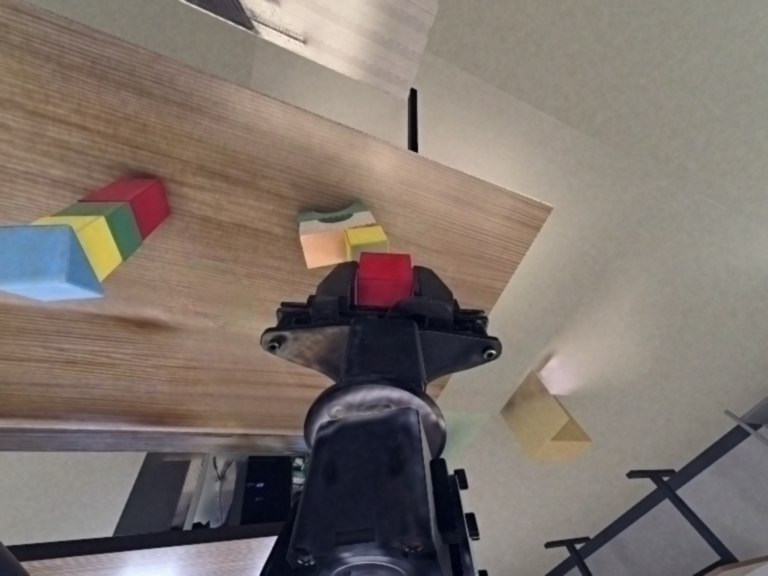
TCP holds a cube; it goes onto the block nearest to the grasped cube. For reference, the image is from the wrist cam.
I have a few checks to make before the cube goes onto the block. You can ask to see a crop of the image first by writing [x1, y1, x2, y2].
[310, 180, 460, 330]
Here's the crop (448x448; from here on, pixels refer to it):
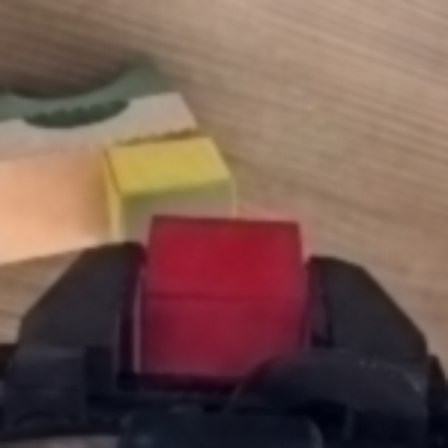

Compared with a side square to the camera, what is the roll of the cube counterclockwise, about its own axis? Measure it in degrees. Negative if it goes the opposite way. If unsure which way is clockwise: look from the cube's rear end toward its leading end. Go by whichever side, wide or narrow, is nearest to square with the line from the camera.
-2

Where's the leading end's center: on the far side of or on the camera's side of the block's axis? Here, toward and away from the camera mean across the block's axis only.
Camera's side

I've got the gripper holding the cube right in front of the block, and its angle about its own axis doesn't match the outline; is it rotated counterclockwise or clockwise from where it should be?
It's rotated 5° clockwise from where it should be.

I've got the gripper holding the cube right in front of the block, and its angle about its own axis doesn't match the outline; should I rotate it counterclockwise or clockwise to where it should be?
Rotate it 5° counterclockwise.

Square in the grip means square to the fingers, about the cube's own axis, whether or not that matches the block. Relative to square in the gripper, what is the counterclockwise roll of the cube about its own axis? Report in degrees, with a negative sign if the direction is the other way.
0

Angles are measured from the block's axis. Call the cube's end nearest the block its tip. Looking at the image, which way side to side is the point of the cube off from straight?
Right
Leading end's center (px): (222, 275)
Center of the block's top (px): (180, 241)
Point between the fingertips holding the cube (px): (221, 302)
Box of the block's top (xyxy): [116, 178, 240, 301]
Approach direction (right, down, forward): [-0.22, -0.52, 0.83]
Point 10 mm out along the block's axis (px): (188, 260)
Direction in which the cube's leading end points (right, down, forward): [0.01, -0.57, 0.82]
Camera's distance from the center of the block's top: 23.7 cm
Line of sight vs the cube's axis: 32°
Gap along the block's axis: 35.1 mm
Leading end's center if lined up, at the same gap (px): (210, 314)
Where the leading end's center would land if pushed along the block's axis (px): (190, 206)
